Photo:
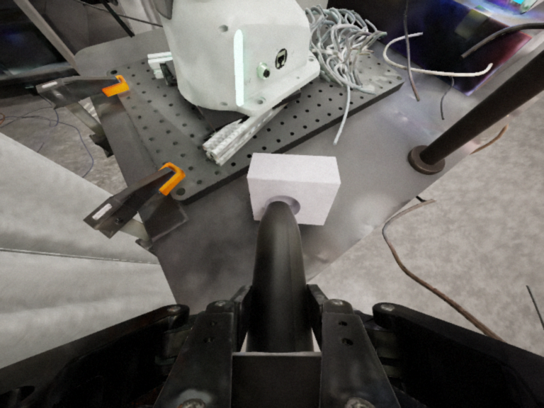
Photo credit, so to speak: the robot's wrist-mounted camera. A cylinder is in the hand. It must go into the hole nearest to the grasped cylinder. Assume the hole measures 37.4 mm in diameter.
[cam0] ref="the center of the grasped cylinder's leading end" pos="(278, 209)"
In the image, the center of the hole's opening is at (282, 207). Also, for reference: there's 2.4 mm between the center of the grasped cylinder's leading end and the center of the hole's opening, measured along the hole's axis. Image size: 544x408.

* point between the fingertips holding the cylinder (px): (278, 300)
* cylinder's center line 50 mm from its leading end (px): (278, 253)
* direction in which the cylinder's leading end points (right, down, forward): [0.02, -0.71, 0.70]
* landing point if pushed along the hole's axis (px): (278, 207)
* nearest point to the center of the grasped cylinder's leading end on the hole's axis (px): (282, 209)
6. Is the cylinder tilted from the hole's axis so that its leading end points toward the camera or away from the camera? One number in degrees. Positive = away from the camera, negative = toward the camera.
7
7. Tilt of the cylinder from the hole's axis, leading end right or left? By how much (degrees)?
left, 4 deg
